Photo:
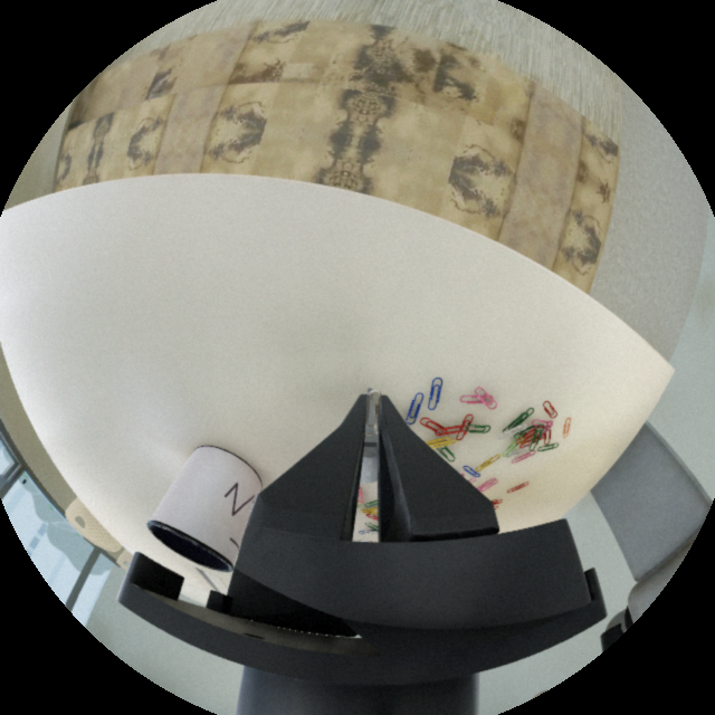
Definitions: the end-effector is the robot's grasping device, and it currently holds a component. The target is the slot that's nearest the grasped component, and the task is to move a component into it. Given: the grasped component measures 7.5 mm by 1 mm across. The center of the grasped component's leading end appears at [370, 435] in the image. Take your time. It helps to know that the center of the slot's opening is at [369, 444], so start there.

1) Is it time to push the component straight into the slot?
No. Twist the component 15° clockwise, as seen from its back end. Then guide it straight in.

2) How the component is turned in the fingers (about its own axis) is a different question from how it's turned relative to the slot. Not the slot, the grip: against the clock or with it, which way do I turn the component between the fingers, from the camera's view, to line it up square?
with
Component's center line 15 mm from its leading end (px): [372, 411]
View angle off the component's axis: 47°
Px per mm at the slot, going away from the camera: 1.3
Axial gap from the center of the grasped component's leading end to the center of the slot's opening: 7.5 mm
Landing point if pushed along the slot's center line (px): [369, 445]
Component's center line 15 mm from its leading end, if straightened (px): [371, 411]
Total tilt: 1°
